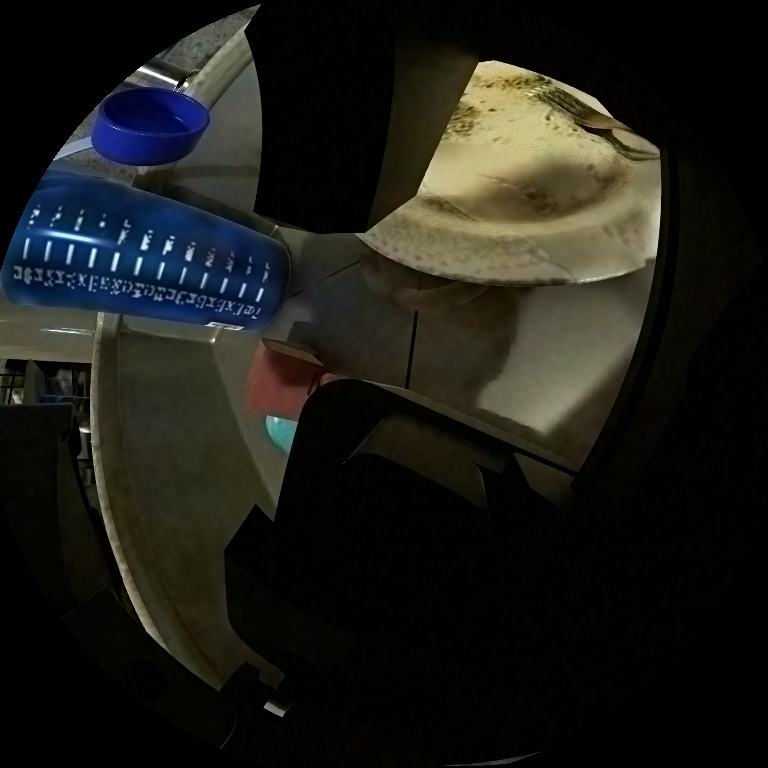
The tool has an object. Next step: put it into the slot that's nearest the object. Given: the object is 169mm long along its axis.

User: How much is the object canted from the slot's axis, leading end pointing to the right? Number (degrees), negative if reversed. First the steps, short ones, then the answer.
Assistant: Leading end at (321, 378)
10 mm back along its center line: (328, 385)
If it were straight, that would be at (326, 384)
The difference has a component of 2.1 px to the right
At about 1.64 px/mm, that's 2.1 / 1.64 = 1.3 mm
Its rear end leans asin(1.3 / 10) = 7° that way, so its leading end points to the left
Answer: -7
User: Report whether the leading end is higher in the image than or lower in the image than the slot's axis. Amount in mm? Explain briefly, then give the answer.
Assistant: Leading end at (321, 378), slot at (312, 384)
Gap along the axis ≈ 8.1 mm
Pushed straight in, it lands at (317, 374)
Its miss has a component of 8.7 px toward the top of the picture
Scale that way ≈ 1.46 px/mm
Offset = 8.7 / 1.46 = 6.0 mm
Answer: 6.0 mm higher
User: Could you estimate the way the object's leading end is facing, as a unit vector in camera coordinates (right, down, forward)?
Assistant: [-0.60, -0.42, 0.68]
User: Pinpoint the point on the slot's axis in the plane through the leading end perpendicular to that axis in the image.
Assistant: (315, 389)
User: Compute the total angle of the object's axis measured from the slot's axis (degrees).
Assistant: 10
